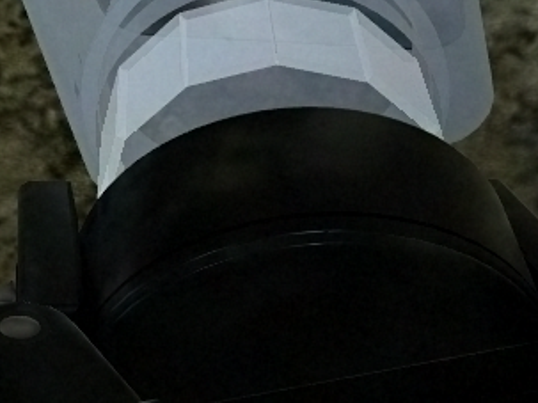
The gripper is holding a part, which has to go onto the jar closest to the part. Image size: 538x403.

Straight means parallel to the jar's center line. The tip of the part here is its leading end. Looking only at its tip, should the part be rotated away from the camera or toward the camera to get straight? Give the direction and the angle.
Away from the camera, 5°
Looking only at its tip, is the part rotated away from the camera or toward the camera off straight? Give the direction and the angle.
Toward the camera, 5°
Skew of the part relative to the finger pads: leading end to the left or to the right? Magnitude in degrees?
right, 2 deg
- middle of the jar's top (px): (274, 203)
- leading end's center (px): (286, 267)
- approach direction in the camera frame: [0.08, -0.50, 0.86]
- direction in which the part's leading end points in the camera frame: [0.01, -0.57, 0.82]
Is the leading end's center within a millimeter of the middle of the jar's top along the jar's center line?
no
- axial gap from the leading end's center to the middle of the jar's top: 12 mm
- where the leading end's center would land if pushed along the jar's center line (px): (277, 201)
